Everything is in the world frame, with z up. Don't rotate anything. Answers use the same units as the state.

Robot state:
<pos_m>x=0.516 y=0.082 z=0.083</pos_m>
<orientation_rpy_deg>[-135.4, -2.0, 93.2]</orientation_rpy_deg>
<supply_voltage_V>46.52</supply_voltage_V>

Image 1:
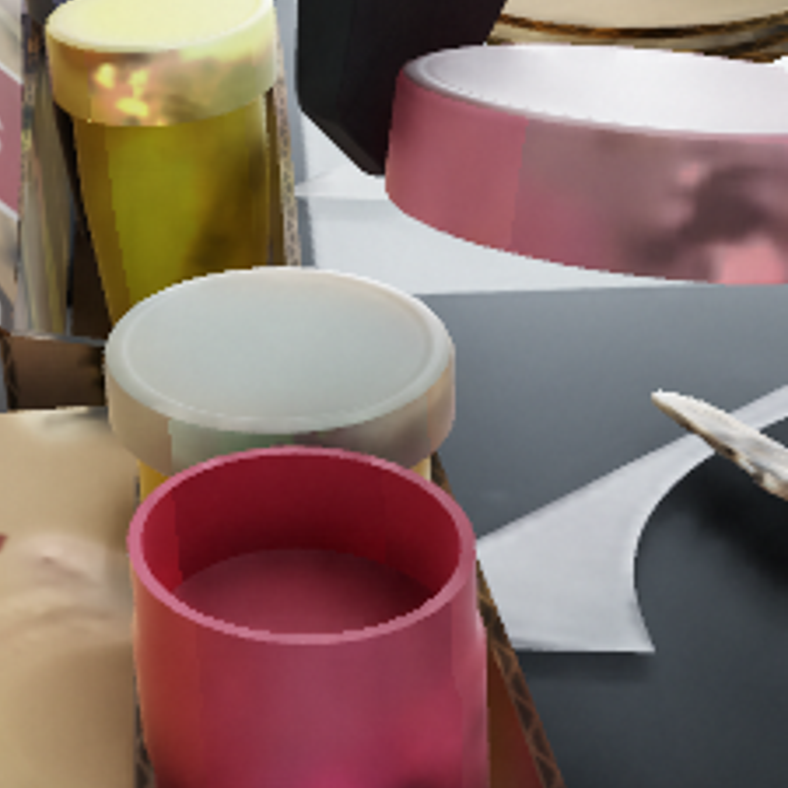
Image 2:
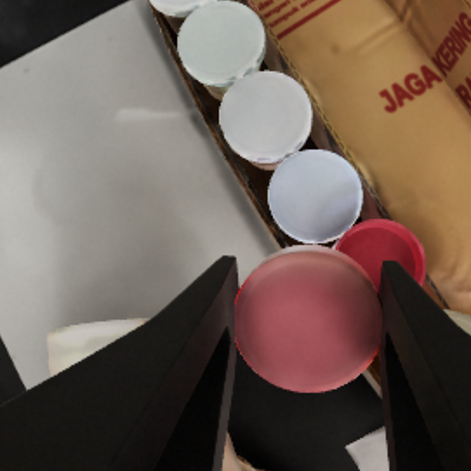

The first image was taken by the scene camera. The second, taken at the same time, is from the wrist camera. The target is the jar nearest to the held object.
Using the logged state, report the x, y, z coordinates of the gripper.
x=0.516 y=0.082 z=0.083
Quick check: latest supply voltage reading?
46.52 V
